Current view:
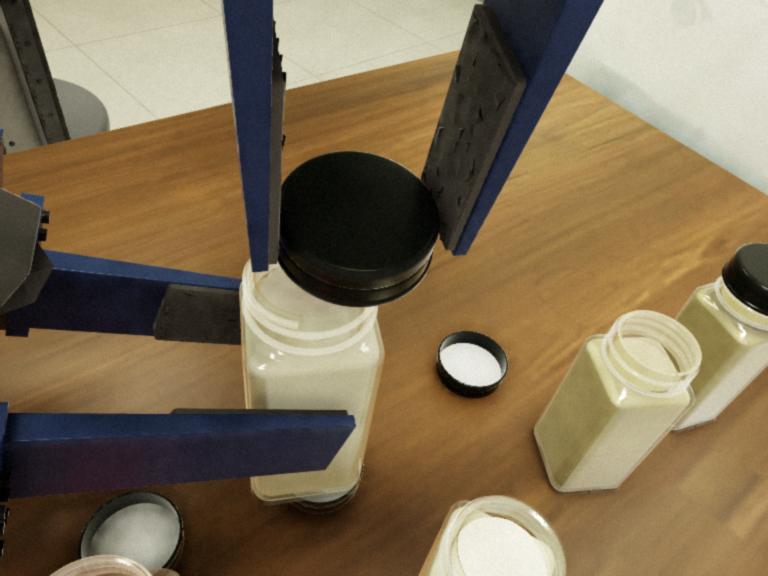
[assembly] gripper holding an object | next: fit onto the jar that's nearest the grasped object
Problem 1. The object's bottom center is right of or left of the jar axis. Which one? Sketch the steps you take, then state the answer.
Bottom at (353, 239), jar at (312, 269)
Gap along the axis ≈ 12.8 mm
Pushed straight on, it lands at (349, 274)
Its miss has a component of 37.7 px right
Scale that way ≈ 3.68 px/mm
Offset = 37.7 / 3.68 = 10.2 mm
So: right

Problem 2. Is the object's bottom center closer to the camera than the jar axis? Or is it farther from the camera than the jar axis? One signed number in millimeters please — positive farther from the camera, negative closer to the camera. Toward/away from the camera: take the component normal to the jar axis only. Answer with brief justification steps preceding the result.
Bottom at (353, 239), jar at (312, 269)
Gap along the axis ≈ 12.8 mm
Pushed straight on, it lands at (349, 274)
Its miss has a component of 2.1 px closer to the camera
Scale that way ≈ 2.57 px/mm
Offset = 2.1 / 2.57 = 0.8 mm
So: -0.8

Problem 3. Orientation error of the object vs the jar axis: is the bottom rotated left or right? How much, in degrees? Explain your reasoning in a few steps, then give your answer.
Bottom at (353, 239)
10 mm back along its center line: (358, 214)
If it were straight, that would be at (356, 209)
The difference has a component of 1.7 px right
At about 4.09 px/mm, that's 1.7 / 4.09 = 0.4 mm
Its back end leans asin(0.4 / 10) = 2° that way, so its bottom points left
So: left, 2°

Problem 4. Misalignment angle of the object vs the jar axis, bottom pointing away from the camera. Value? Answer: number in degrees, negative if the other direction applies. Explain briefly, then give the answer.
Bottom at (353, 239)
10 mm back along its center line: (358, 214)
If it were straight, that would be at (356, 209)
The difference has a component of 4.6 px closer to the camera
At about 2.57 px/mm, that's 4.6 / 2.57 = 1.8 mm
Its back end leans asin(1.8 / 10) = 10° that way, so its bottom points farther from the camera
So: +10

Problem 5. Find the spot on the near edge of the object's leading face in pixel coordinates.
(349, 308)

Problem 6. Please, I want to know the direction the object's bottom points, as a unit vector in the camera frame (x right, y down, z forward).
[-0.16, 0.55, 0.82]

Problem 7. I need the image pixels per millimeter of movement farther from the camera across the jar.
2.6

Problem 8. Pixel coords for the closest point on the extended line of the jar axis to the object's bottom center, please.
(313, 234)
